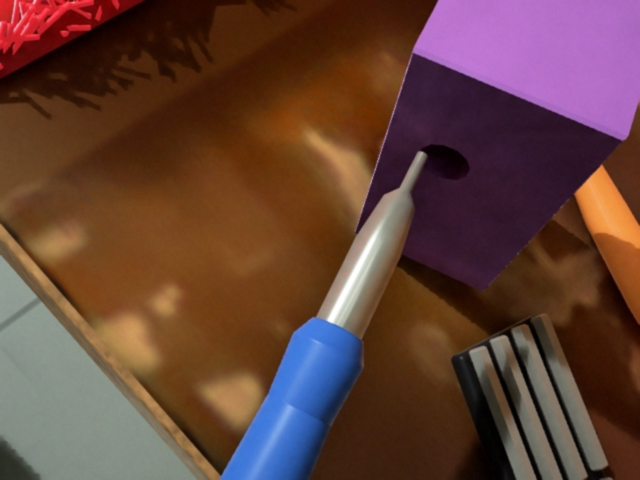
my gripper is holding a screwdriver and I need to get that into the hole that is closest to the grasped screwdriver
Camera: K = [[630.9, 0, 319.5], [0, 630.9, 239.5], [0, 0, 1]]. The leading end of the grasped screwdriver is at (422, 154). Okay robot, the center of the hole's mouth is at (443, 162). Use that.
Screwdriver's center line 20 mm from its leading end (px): (361, 281)
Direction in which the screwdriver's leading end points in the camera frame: [0.44, -0.86, 0.25]
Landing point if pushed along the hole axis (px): (428, 142)
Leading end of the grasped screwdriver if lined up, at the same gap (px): (438, 174)
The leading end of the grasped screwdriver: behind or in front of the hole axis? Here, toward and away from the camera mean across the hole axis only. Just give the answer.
In front
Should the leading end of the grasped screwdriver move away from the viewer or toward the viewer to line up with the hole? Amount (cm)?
0.3 cm away
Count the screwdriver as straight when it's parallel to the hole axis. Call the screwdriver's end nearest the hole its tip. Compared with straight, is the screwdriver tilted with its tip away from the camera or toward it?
It's tilted with its tip toward the camera.
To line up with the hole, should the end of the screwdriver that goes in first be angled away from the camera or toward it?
away
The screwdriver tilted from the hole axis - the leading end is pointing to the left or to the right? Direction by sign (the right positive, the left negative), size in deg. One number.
0.5
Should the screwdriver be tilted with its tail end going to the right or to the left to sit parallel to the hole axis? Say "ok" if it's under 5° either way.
ok
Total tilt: 9.7°
